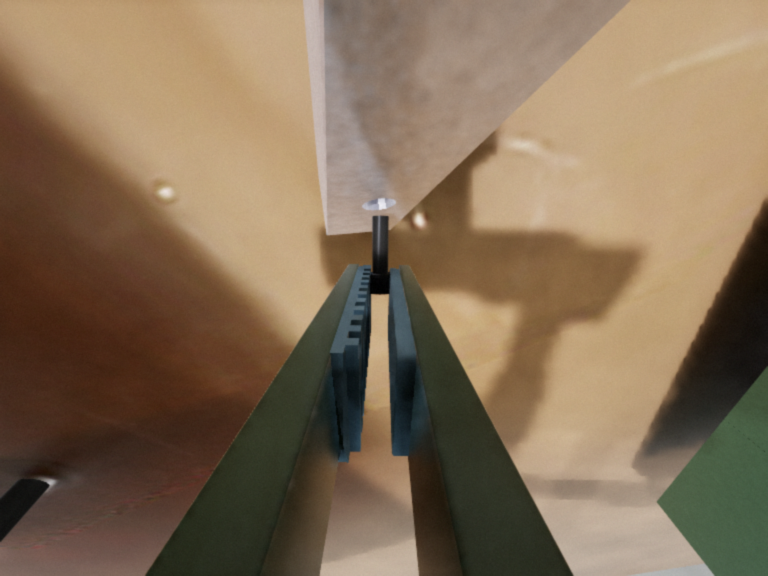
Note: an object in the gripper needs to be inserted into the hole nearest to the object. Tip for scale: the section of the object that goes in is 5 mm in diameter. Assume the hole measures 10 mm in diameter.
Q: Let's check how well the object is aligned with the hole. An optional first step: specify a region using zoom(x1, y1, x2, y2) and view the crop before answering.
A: zoom(300, 130, 460, 290)
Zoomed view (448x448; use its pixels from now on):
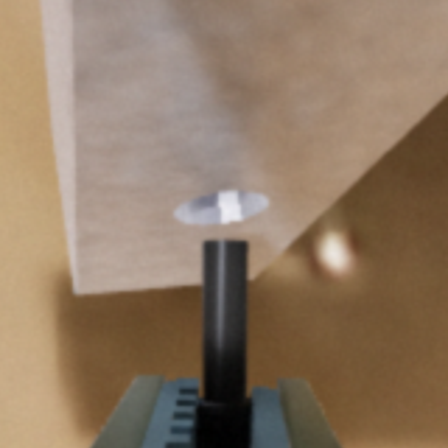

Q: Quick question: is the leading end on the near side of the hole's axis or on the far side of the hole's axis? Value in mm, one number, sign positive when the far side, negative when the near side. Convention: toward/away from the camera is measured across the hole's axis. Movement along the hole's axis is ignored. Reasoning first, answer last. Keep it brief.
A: Leading end at (225, 242), hole at (221, 209)
Gap along the axis ≈ 2.8 mm
Pushed straight in, it lands at (221, 216)
Its miss has a component of 7.6 px to the far side
Scale that way ≈ 2.93 px/mm
Offset = 7.6 / 2.93 = 2.6 mm
Final answer: +2.6

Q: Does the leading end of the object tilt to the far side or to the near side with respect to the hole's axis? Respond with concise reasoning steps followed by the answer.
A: If it were straight, the object would be seen about 75° from end-on
It's seen about 83° from end-on
Its back end leans 83 - 75 = 8° to the far side, so its leading end points to the near side
Final answer: near side

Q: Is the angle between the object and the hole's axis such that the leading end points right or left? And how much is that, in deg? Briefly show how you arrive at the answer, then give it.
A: Leading end at (225, 242)
20 mm back along its center line: (224, 427)
If it were straight, that would be at (250, 427)
The difference has a component of 25.4 px left
At about 9.12 px/mm, that's 25.4 / 9.12 = 2.8 mm
Its back end leans asin(2.8 / 20) = 8° that way, so its leading end points right
Final answer: right, 8°
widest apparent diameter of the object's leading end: 46 px
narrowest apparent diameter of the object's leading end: 6 px
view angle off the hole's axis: 73°
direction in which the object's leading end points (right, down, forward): [0.00, -0.99, -0.16]
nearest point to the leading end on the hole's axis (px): (224, 235)
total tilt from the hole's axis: 11°
